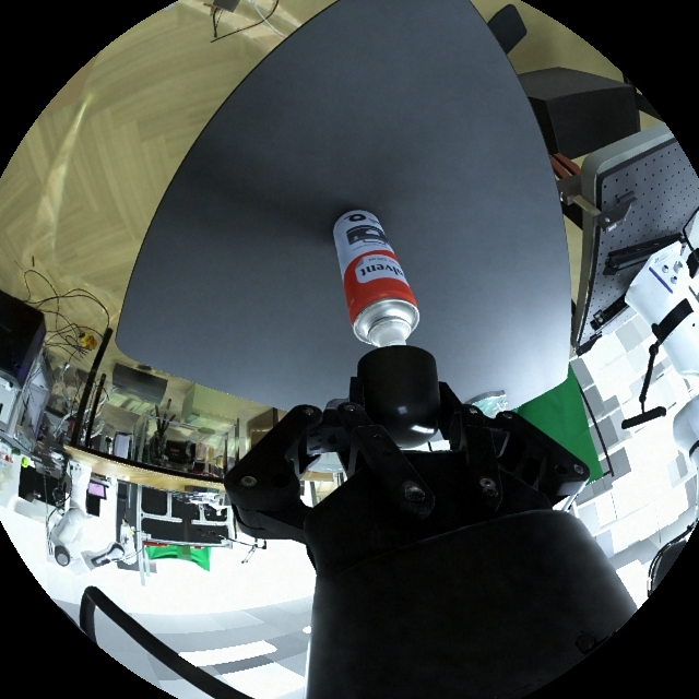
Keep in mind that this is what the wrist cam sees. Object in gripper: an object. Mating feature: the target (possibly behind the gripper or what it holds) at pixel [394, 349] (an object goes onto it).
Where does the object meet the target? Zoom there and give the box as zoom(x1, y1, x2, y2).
zoom(290, 300, 450, 460)
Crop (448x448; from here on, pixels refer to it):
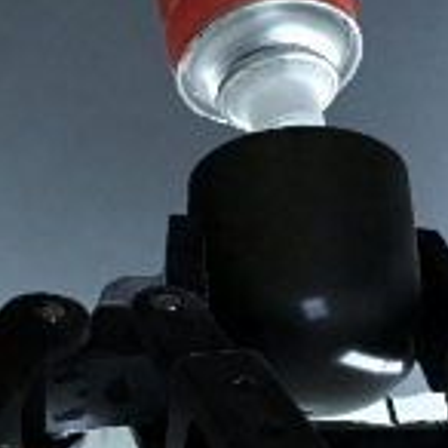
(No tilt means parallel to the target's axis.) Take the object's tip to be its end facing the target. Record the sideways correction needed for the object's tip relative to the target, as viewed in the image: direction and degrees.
Left, 11°
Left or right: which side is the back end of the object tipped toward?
Left
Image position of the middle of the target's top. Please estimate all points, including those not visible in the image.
(291, 137)
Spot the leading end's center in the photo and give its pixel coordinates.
(298, 188)
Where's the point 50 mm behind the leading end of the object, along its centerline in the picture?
(305, 397)
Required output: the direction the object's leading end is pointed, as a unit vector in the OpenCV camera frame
[0.05, -0.83, 0.56]
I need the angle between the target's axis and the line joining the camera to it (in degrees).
57°
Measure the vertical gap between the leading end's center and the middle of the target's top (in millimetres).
14.6 mm
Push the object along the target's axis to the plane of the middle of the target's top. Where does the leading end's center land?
(284, 138)
